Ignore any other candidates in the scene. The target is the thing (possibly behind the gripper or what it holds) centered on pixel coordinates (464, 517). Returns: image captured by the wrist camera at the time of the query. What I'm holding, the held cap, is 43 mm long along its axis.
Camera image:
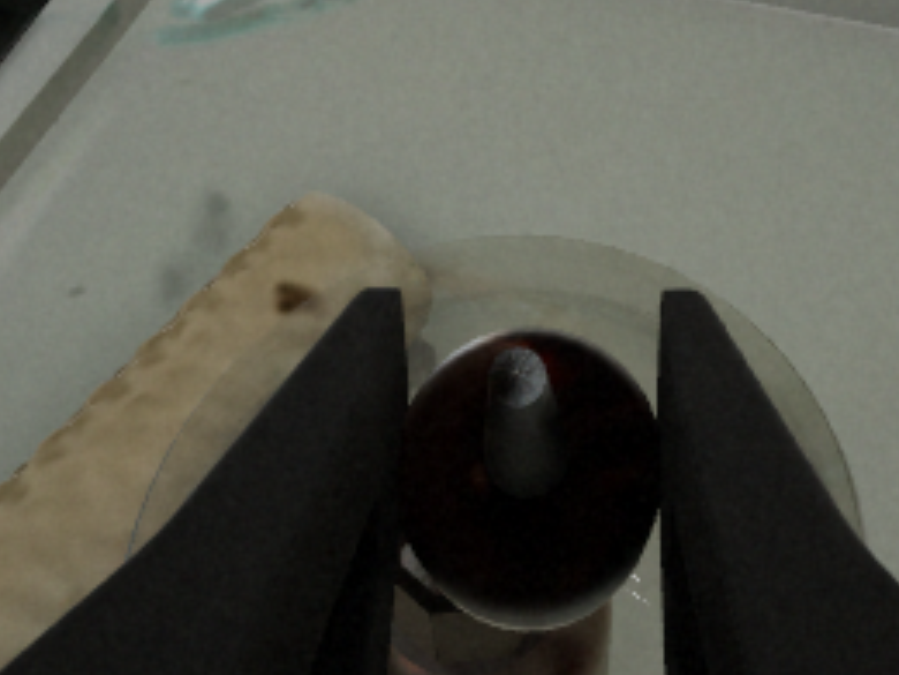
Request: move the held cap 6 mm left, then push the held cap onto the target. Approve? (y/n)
No. Tilt the held cap's top 16.7° away from the camera, pivoting on its bottom. Then make that move, and push it straight on.
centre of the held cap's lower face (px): (532, 493)
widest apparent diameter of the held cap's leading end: 266 px
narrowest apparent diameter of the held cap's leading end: 242 px
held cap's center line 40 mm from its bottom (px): (517, 385)
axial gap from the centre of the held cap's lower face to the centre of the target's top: 3 mm
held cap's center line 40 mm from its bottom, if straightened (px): (519, 204)
